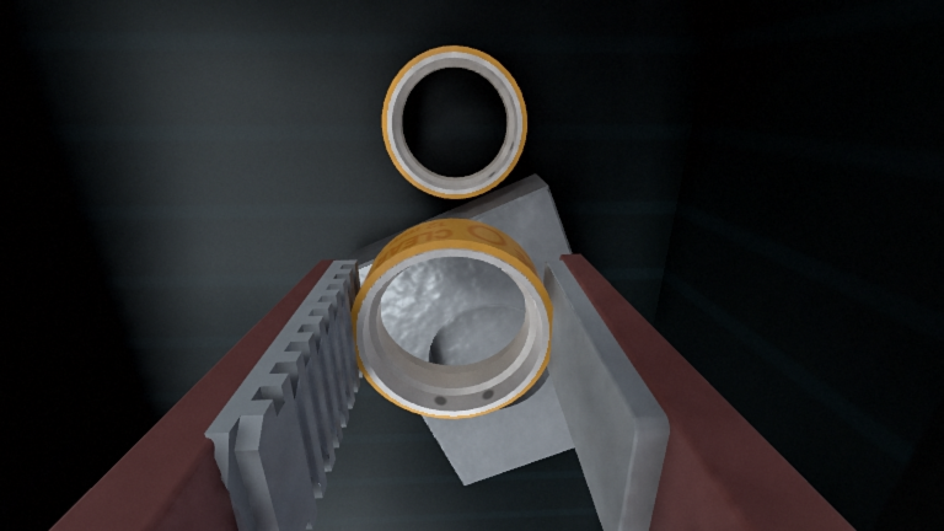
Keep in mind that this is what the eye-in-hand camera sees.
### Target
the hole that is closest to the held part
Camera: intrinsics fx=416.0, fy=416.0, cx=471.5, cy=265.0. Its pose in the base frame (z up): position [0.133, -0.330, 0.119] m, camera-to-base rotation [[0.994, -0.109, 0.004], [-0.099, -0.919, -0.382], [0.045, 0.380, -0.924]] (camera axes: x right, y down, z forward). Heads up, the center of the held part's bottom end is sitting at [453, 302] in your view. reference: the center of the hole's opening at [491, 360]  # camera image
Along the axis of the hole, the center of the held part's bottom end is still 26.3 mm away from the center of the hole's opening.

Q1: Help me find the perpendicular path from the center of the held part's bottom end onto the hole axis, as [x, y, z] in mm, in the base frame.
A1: [7.1, -33.1, 0.0]
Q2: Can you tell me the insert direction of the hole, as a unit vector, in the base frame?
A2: [0.00, 0.00, -1.00]
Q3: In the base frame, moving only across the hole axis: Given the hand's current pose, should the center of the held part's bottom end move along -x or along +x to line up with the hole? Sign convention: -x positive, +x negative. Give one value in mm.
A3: -7.1
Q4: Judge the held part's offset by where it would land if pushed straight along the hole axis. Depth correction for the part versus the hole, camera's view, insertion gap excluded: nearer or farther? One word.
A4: farther
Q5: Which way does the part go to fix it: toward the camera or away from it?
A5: Away from the camera, 33.1 mm.
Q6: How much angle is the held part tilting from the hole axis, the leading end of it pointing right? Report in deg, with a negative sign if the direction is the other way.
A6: 0
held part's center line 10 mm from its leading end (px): [453, 328]
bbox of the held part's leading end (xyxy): [364, 217, 540, 375]
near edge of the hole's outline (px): [486, 304]
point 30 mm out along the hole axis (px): [503, 441]
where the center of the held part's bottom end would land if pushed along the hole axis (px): [453, 254]
